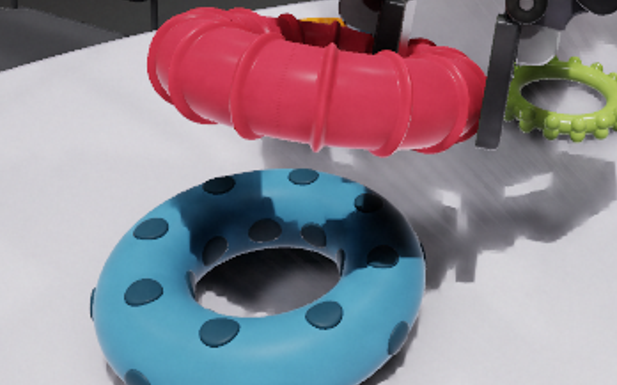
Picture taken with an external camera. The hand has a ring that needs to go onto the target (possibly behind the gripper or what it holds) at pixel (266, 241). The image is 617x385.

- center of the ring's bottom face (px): (320,122)
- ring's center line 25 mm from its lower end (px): (334,41)
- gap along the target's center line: 35.3 mm
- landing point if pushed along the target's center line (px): (323,216)
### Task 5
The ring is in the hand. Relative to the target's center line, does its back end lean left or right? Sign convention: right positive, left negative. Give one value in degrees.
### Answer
11
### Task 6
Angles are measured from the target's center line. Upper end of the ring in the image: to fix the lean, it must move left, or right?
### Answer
left
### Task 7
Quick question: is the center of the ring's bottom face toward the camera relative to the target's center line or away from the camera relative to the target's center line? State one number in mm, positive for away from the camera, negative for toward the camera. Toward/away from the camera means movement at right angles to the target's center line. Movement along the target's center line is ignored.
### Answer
9.4
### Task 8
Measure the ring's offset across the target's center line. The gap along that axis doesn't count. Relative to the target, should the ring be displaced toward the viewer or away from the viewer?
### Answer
Toward the viewer
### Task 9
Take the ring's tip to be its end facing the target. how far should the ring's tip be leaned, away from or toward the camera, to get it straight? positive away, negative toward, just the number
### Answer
+20°
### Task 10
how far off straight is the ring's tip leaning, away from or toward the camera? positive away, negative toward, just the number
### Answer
-20°
